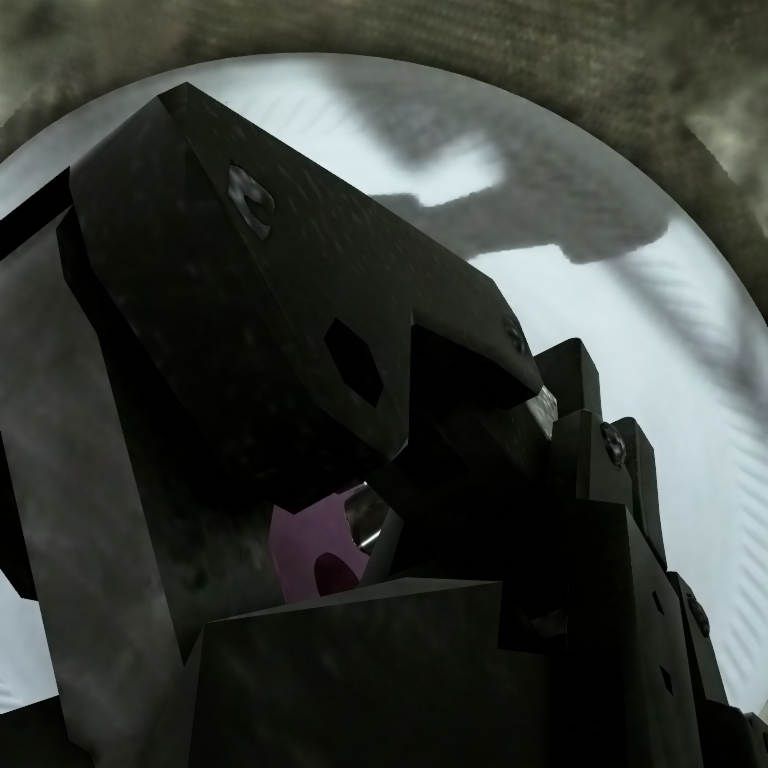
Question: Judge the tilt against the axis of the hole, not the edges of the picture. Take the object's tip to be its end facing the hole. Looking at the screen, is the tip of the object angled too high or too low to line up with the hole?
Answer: Too high
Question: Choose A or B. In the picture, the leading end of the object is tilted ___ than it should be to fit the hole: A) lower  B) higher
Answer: B
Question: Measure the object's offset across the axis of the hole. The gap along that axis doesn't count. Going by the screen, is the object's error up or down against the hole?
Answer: The error is up on the screen.
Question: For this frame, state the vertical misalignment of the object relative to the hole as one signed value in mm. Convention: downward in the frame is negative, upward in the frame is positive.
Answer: +8 mm
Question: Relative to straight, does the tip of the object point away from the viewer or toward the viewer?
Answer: away
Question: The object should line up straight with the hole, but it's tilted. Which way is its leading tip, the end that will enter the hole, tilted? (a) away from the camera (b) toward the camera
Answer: a
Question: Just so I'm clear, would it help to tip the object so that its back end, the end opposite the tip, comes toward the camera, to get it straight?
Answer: No
